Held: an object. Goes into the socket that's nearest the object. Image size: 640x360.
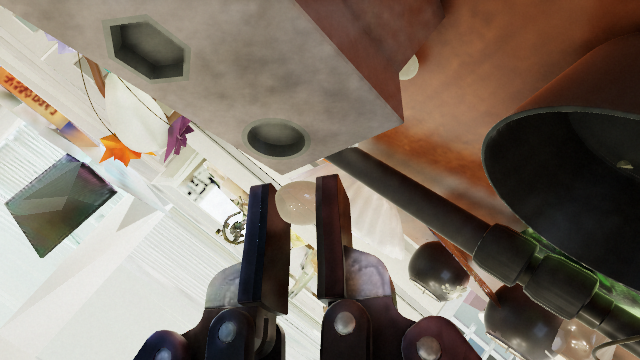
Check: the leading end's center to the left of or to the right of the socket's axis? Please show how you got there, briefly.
Leading end at (303, 193), socket at (276, 140)
Gap along the axis ≈ 20.8 mm
Pushed straight in, it lands at (306, 144)
Its miss has a component of 30.8 px to the right
Scale that way ≈ 2.69 px/mm
Offset = 30.8 / 2.69 = 11.4 mm
Answer: Right

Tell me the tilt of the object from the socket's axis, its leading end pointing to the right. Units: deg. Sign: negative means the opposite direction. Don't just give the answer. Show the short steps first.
Leading end at (303, 193)
10 mm back along its center line: (302, 218)
If it were straight, that would be at (301, 219)
The difference has a component of 0.2 px to the right
At about 3.04 px/mm, that's 0.2 / 3.04 = 0.1 mm
Its tail end leans asin(0.1 / 10) = 1° that way, so its leading end points to the left
Answer: -1

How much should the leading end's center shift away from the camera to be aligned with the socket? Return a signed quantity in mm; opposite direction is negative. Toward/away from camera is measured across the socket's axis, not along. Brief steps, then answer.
Leading end at (303, 193), socket at (276, 140)
Gap along the axis ≈ 20.8 mm
Pushed straight in, it lands at (306, 144)
Its miss has a component of 0.7 px further from the camera
Scale that way ≈ 1.6 px/mm
Offset = 0.7 / 1.6 = 0.4 mm
Answer: -0.4

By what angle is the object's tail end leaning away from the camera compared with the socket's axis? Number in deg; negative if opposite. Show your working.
If it were straight, the object would be seen about 62° from end-on
It's seen about 54° from end-on
Its tail end leans 62 - 54 = 8° nearer to the camera, so its leading end points further from the camera
Answer: -8
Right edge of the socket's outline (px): (305, 143)
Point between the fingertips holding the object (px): (302, 193)
